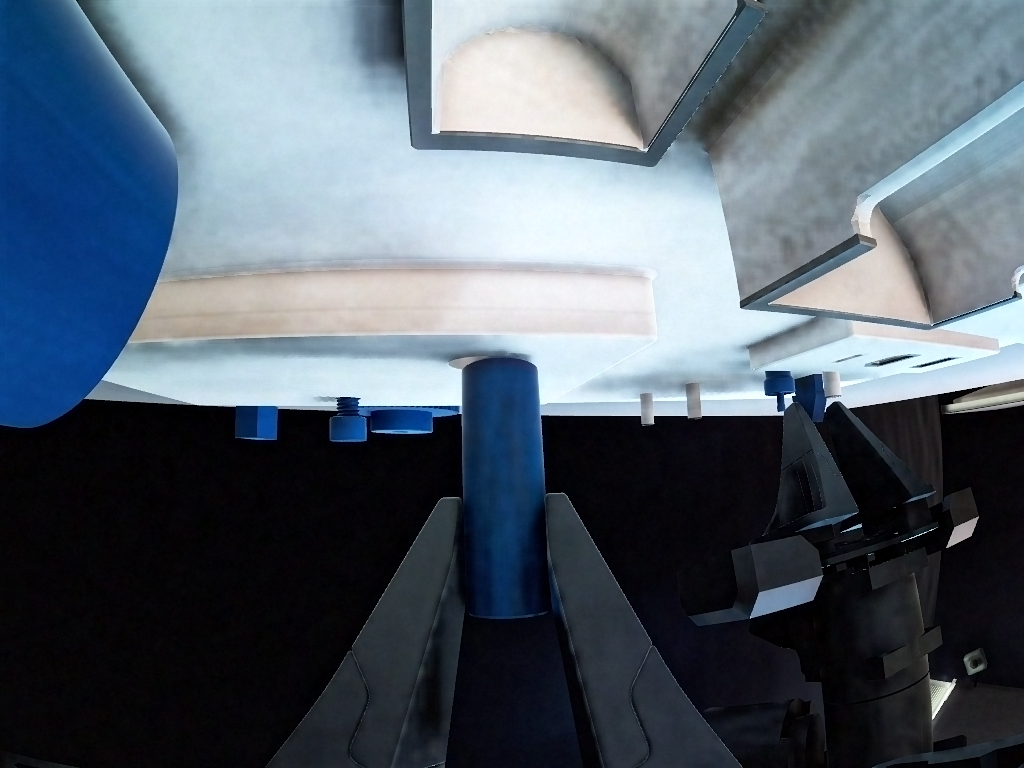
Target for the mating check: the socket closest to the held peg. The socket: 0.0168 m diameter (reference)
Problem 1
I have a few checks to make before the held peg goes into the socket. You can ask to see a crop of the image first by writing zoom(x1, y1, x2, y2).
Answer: zoom(330, 260, 690, 620)
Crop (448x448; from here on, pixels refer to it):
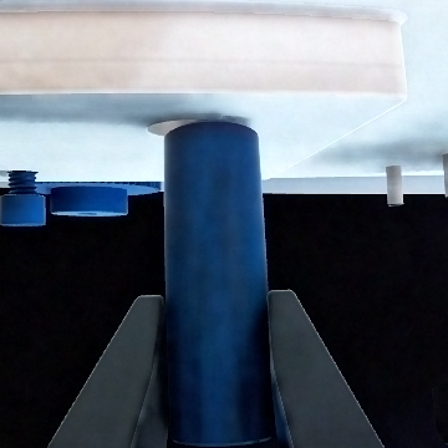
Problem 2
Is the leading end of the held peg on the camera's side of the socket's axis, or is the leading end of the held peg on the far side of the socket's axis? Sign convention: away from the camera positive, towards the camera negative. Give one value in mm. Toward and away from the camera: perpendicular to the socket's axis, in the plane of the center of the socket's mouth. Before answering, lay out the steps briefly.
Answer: Leading end at [211, 137], socket at [194, 130]
Gap along the axis ≈ 2.4 mm
Pushed straight in, it lands at [210, 123]
Its miss has a component of 5.9 px towards the camera
Scale that way ≈ 1.17 px/mm
Offset = 5.9 / 1.17 = 5.0 mm
=> -5.0
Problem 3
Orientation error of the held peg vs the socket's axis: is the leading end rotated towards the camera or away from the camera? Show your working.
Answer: If it were straight, the held peg would be seen about 79° from end-on
It's seen about 68° from end-on
Its tail end leans 79 - 68 = 11° towards the camera, so its leading end points away from the camera
=> Away
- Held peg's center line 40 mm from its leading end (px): [219, 380]
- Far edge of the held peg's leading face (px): [210, 153]
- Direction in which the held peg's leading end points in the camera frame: [-0.04, -0.94, 0.34]
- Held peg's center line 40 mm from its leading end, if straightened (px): [217, 374]
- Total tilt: 11°
